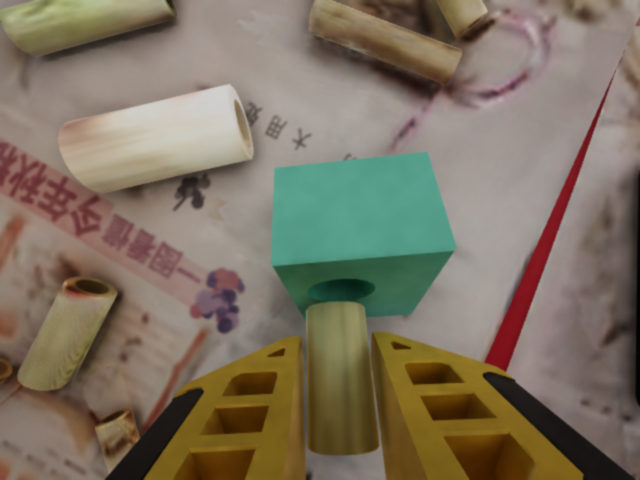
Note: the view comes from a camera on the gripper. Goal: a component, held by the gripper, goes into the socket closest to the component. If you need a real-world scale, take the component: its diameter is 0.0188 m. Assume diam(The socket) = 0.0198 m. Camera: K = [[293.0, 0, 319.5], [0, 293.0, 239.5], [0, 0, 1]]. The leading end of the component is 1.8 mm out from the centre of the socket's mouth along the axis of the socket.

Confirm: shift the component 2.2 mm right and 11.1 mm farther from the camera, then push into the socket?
No. That move goes the wrong way. Tilt the component's rear end 2° closer to the camera, pivoting on its leading end. Move the component 2.2 mm right and 11.1 mm closer to the camera. Then push it straight in.
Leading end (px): (335, 308)
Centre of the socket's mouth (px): (341, 291)
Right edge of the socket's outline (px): (375, 288)
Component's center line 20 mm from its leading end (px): (339, 376)
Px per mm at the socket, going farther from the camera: 1.1
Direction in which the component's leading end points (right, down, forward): [-0.04, -0.89, 0.45]
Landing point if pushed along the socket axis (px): (334, 302)
